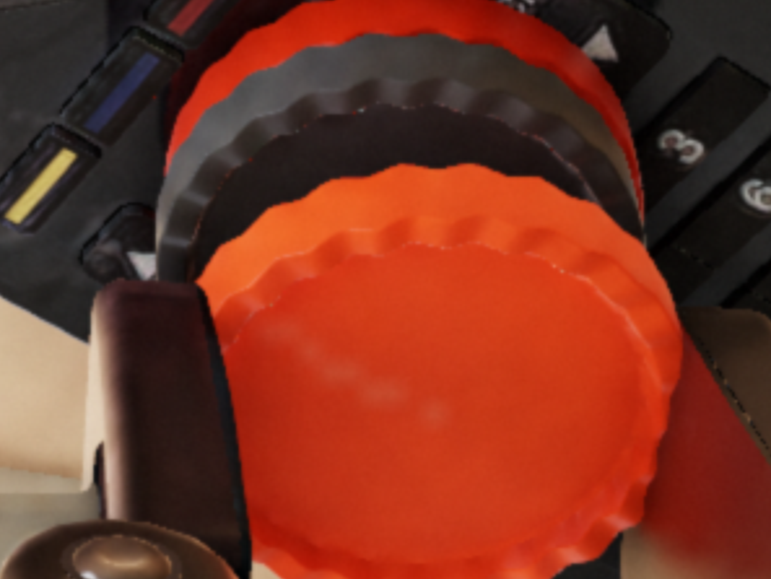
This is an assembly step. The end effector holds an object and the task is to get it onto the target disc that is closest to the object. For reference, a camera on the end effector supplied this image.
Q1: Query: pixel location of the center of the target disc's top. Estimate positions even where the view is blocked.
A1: (397, 280)
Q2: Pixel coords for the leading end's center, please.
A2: (417, 361)
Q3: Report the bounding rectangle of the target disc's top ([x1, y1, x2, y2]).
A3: [155, 83, 646, 457]
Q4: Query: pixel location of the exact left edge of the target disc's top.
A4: (155, 302)
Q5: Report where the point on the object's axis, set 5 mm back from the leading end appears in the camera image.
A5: (427, 413)
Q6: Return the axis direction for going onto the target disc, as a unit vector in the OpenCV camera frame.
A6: [0.09, -0.58, 0.81]
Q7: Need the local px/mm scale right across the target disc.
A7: 14.9
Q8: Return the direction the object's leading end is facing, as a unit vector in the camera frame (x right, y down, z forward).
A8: [0.05, -0.58, 0.82]
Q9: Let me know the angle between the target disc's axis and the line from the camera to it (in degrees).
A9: 40°
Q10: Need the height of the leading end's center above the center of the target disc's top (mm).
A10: 9 mm
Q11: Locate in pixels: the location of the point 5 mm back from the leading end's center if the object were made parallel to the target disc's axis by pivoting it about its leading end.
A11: (423, 413)
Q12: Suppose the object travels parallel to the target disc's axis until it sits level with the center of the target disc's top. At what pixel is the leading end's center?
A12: (408, 277)
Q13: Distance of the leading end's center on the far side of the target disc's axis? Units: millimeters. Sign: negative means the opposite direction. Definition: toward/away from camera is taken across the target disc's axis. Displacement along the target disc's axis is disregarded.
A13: 0
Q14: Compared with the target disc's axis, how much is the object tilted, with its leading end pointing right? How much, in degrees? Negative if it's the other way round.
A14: -3
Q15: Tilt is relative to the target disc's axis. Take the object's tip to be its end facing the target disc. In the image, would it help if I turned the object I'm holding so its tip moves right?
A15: Yes
